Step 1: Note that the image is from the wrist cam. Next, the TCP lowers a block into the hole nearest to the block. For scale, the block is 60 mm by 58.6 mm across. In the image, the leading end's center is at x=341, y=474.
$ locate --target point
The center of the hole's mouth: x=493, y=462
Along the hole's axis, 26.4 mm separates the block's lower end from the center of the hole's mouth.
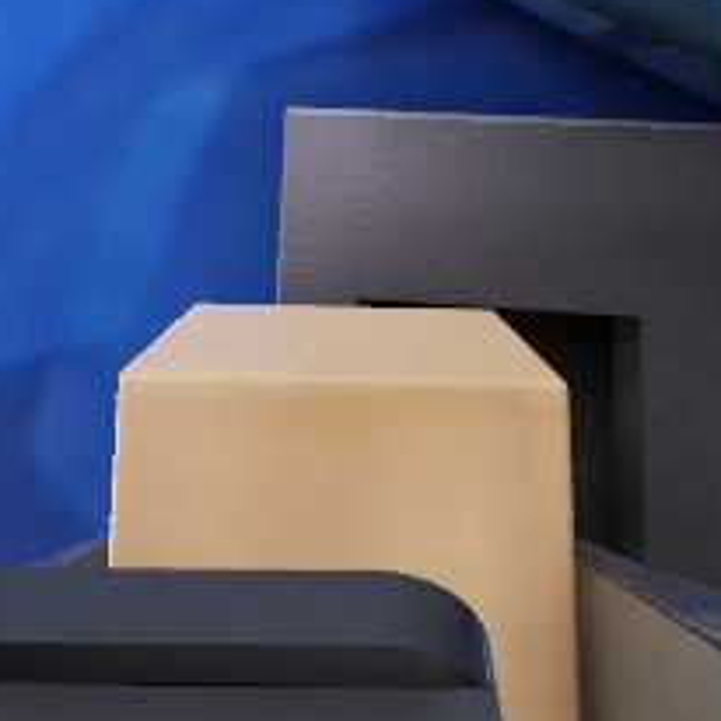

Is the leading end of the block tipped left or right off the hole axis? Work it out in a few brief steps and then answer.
Leading end at x=341, y=474
30 mm back along its center line: x=340, y=537
If it were straight, that would be at x=324, y=541
The difference has a component of 16.0 px right
At about 6.42 px/mm, that's 16.0 / 6.42 = 2.5 mm
Its tail end leans asin(2.5 / 30) = 5° that way, so its leading end points left
=> Left
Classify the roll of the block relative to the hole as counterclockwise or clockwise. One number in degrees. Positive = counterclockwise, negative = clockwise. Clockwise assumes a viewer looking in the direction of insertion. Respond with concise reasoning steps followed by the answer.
Across its leading end, its midline runs from x=186, y=469 to x=498, y=478
Matched to the hole, that would run from x=187, y=464 to x=499, y=483
So it's rolled about 2° counterclockwise
=> 2
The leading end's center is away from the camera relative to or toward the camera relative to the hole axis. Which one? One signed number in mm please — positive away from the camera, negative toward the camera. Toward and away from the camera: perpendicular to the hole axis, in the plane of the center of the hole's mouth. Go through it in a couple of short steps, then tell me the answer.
Leading end at x=341, y=474, hole at x=493, y=462
Gap along the axis ≈ 26.4 mm
Pushed straight in, it lands at x=352, y=431
Its miss has a component of 21.4 px toward the camera
Scale that way ≈ 5.04 px/mm
Offset = 21.4 / 5.04 = 4.2 mm
=> -4.2
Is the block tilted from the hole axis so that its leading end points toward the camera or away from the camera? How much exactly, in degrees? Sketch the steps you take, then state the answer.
Leading end at x=341, y=474
30 mm back along its center line: x=340, y=537
If it were straight, that would be at x=324, y=541
The difference has a component of 4.3 px toward the camera
At about 7.04 px/mm, that's 4.3 / 7.04 = 0.6 mm
Its tail end leans asin(0.6 / 30) = 1° that way, so its leading end points away from the camera
=> 1° away
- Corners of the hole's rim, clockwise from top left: x=354, y=298, x=640, y=317, x=647, y=644, x=343, y=611
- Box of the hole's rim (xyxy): [343, 298, 647, 644]
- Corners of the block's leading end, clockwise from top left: x=193, y=302, x=495, y=309, x=503, y=660, x=179, y=648
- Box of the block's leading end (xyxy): [179, 302, 503, 660]
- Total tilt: 5°
